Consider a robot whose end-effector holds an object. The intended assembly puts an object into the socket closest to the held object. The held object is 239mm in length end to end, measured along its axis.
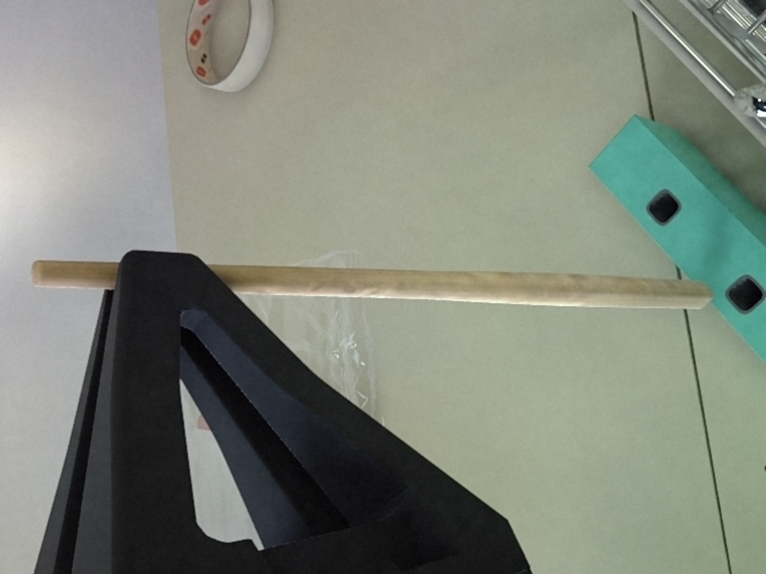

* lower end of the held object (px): [701, 294]
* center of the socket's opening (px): [745, 294]
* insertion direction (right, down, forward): [0.70, 0.02, 0.71]
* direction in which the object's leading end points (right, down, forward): [0.73, 0.02, 0.68]
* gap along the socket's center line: 5.8 mm
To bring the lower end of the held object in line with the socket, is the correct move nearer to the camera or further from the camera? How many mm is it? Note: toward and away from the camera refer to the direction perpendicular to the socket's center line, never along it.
13.7 mm nearer
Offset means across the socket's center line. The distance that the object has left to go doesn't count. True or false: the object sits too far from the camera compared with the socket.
True
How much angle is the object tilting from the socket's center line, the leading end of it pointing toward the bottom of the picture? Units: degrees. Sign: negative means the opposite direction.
-0.3
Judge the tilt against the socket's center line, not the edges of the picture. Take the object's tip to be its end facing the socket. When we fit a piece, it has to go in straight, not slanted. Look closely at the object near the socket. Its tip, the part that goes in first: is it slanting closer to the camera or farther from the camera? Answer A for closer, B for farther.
A
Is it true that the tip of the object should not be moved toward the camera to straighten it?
Yes
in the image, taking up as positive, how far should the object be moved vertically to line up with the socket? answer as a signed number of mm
+0.9 mm
